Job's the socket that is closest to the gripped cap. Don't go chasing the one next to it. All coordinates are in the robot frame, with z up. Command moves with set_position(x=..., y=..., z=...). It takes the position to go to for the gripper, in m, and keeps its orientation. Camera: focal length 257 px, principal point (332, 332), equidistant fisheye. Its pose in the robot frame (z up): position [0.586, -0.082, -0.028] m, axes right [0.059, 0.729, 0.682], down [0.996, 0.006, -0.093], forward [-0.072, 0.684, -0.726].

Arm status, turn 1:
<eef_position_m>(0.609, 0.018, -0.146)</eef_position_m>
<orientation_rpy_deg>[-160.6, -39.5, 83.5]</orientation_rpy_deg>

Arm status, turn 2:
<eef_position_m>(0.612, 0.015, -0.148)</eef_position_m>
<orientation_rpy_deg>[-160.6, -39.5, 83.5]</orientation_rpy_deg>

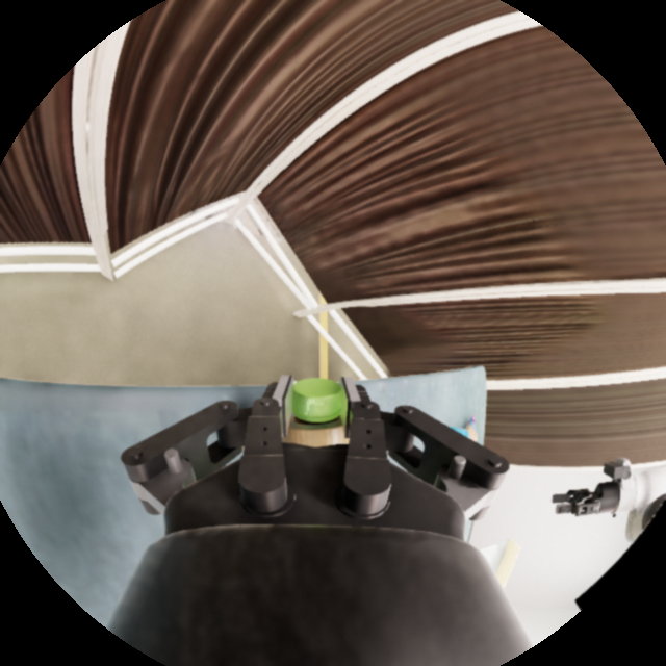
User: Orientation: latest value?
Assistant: [-160.6, -39.5, 83.5]

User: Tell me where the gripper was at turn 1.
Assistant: (0.609, 0.018, -0.146)

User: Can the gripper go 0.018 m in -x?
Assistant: set_position(x=0.594, y=0.015, z=-0.148)
